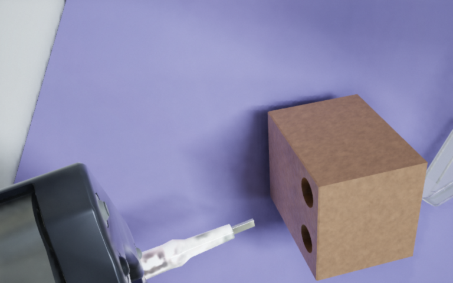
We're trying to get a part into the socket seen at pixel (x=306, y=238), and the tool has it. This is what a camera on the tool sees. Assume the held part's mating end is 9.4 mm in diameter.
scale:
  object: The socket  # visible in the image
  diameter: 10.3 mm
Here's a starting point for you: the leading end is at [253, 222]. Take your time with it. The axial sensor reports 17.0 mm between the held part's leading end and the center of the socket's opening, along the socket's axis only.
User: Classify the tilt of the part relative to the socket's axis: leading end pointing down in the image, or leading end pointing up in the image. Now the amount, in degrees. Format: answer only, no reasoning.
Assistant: up, 8°
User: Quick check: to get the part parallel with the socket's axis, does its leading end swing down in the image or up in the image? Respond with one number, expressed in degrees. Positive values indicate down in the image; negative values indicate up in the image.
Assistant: 8
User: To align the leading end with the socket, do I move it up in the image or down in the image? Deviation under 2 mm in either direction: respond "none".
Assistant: down
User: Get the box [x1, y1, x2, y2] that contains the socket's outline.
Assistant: [301, 224, 312, 253]
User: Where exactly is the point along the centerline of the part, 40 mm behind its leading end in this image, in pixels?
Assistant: [144, 265]
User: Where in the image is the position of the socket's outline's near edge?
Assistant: [310, 238]
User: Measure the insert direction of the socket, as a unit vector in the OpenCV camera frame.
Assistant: [0.96, -0.20, 0.18]
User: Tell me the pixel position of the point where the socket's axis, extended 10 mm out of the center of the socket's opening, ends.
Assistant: [279, 245]
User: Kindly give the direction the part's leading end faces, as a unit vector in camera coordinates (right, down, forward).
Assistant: [0.92, -0.33, 0.19]
